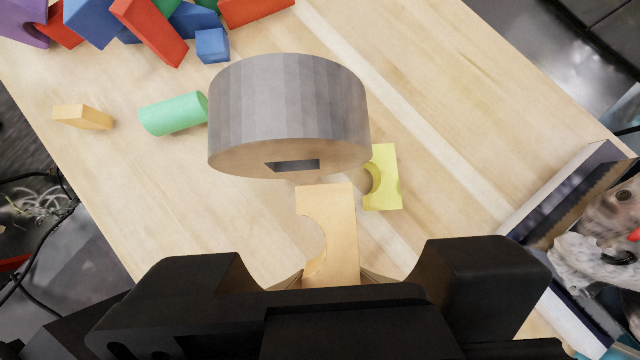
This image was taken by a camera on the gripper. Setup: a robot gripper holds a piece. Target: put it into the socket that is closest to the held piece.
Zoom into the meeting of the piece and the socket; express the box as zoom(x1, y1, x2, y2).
zoom(220, 60, 460, 300)
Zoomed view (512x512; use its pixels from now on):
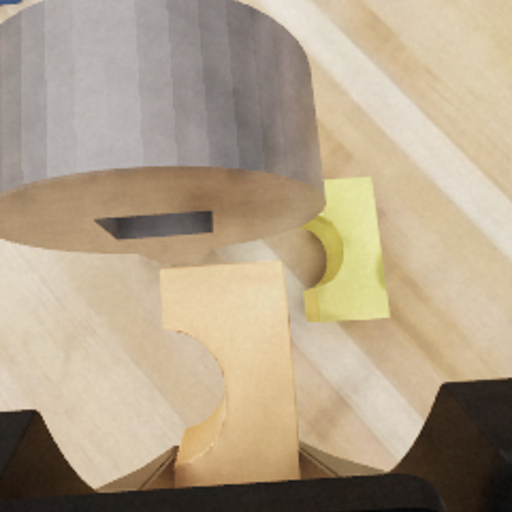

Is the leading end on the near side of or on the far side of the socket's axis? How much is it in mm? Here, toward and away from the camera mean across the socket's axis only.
Unclear from this view: somewhere between 15.0 mm to the near side and 1.0 mm to the near side. I'd look again from closer, or from another side.

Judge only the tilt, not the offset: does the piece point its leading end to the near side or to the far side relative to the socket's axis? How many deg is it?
5 degrees to the near side
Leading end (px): (221, 266)
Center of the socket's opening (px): (159, 226)
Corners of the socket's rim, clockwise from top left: (91, 218), (212, 210), (213, 233), (117, 240)
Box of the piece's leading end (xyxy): [158, 258, 284, 271]
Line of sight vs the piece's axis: 87 degrees
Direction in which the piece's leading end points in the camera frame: [-0.07, -1.00, 0.07]

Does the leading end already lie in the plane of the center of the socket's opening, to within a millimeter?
No
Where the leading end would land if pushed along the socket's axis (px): (217, 217)
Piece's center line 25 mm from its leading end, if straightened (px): (227, 339)
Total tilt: 5 degrees
